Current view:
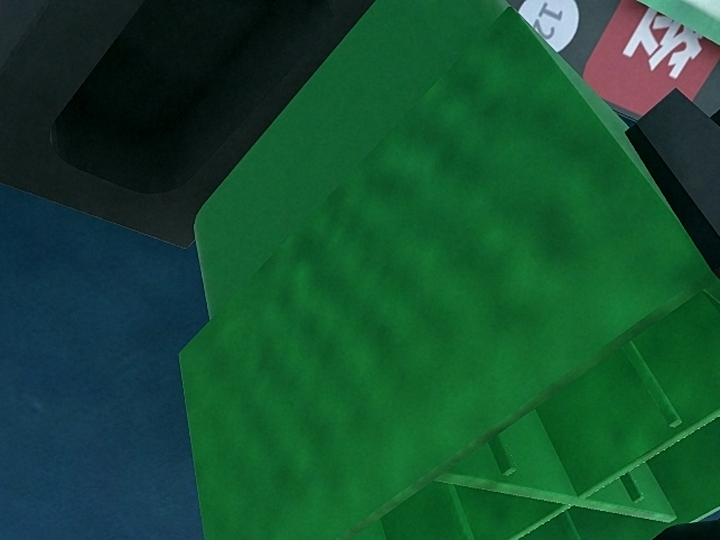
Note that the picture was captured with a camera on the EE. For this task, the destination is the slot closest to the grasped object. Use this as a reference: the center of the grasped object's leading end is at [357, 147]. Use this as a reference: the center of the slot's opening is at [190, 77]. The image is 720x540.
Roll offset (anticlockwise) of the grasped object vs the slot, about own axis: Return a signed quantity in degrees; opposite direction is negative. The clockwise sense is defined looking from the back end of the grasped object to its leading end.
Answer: +2

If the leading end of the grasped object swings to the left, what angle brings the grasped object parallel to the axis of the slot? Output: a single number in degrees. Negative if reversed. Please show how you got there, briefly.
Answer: Leading end at [357, 147]
50 mm back along its center line: [472, 422]
If it were straight, that would be at [474, 439]
The difference has a component of 2.0 px to the left
At about 8.64 px/mm, that's 2.0 / 8.64 = 0.2 mm
Its back end leans asin(0.2 / 50) = 0° that way
Answer: 0

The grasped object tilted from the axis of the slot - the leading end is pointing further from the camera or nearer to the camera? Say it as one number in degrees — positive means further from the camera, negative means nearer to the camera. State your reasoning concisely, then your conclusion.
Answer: If it were straight, the grasped object would be seen about 46° from end-on
It's seen about 40° from end-on
Its back end leans 46 - 40 = 6° nearer to the camera, so its leading end points further from the camera
Answer: +6

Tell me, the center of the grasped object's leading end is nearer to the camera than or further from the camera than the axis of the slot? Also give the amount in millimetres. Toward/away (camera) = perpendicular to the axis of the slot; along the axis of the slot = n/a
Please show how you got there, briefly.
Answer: Leading end at [357, 147], slot at [190, 77]
Gap along the axis ≈ 37.1 mm
Pushed straight in, it lands at [301, 6]
Its miss has a component of 39.6 px nearer to the camera
Scale that way ≈ 4.85 px/mm
Offset = 39.6 / 4.85 = 8.2 mm
Answer: Nearer, 8.2 mm

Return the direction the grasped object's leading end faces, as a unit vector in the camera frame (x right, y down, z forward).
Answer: [-0.29, -0.76, 0.58]

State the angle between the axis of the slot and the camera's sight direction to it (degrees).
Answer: 37°

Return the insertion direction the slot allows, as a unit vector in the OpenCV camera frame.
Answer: [-0.31, -0.81, 0.50]
